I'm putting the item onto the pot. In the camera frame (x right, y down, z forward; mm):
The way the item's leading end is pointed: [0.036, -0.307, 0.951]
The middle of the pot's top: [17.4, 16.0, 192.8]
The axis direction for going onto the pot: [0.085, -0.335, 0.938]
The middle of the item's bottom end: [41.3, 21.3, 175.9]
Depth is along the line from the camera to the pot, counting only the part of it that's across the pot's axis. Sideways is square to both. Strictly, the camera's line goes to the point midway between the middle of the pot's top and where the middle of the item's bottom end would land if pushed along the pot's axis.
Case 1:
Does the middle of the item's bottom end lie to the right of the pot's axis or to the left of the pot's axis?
right
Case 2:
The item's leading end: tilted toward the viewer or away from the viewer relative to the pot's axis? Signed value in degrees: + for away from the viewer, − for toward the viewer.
1
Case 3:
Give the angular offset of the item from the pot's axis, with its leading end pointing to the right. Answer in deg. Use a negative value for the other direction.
-3
